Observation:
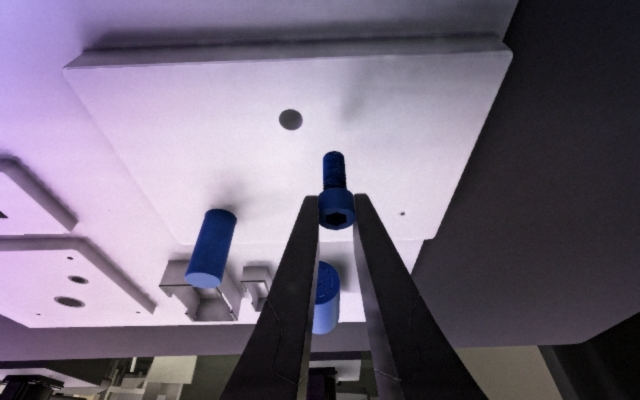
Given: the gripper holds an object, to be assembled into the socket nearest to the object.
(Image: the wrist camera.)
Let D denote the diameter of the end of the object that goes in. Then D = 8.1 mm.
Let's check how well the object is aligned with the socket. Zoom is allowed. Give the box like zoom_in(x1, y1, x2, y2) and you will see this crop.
zoom_in(270, 90, 420, 240)
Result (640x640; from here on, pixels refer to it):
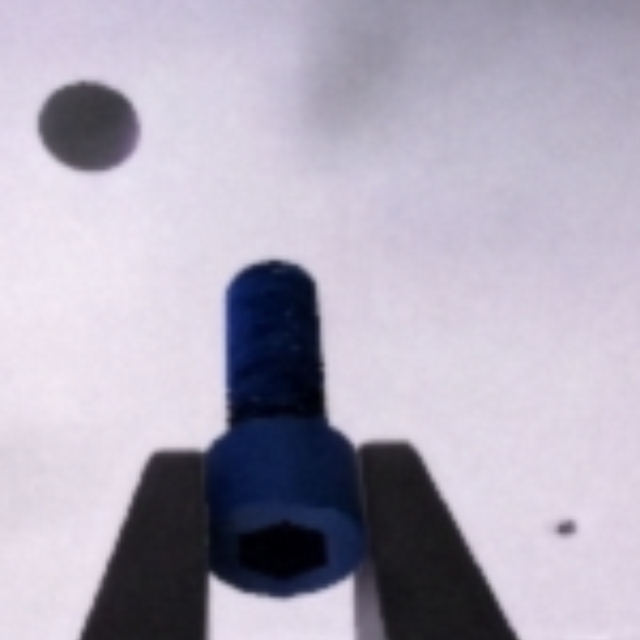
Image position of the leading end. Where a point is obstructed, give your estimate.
x=270, y=291
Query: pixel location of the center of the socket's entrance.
x=89, y=128
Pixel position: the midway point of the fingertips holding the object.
x=263, y=473
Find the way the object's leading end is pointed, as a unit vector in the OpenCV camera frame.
[-0.01, -0.77, 0.64]
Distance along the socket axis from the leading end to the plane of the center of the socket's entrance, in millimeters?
12 mm
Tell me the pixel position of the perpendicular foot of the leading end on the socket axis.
x=80, y=210
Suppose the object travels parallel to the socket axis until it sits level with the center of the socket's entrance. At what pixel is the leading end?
x=266, y=208
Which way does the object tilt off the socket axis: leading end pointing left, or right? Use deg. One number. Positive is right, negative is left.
0
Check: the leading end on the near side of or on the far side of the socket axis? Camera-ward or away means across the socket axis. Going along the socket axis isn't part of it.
Far side
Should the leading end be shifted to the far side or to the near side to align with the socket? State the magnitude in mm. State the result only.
Near side, 8 mm
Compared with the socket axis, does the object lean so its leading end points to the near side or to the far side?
Near side
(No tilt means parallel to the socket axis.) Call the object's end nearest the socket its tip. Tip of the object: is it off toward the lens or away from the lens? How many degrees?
Toward the lens, 3°
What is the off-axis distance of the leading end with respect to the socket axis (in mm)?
18 mm
